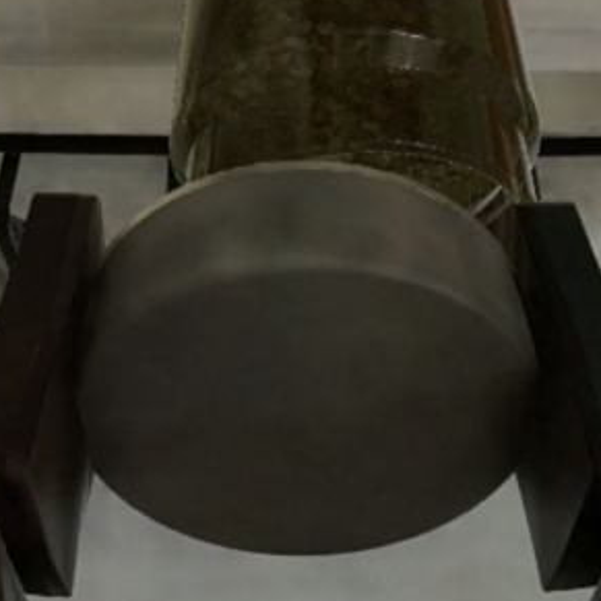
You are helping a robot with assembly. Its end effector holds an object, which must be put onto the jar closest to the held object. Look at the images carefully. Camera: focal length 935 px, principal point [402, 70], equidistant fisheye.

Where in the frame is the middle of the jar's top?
[362, 252]

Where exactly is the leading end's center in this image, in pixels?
[304, 336]

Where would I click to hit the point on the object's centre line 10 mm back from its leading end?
[306, 410]

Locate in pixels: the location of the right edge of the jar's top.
[539, 242]

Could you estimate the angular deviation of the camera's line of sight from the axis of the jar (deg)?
59.3

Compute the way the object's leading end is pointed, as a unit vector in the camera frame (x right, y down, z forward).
[-0.10, -0.49, 0.86]

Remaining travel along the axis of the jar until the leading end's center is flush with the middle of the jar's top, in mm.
10.1 mm

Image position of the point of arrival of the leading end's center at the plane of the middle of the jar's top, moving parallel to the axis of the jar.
[301, 253]

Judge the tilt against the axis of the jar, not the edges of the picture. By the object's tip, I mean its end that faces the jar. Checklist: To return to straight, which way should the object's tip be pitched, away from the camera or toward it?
The tip should be pitched 18.4° toward the camera.

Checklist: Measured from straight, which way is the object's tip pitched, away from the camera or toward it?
The tip is pitched 18.4° away from the camera.

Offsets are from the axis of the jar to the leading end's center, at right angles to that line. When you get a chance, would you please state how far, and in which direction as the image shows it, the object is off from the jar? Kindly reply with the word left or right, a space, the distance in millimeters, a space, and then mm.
left 6.6 mm
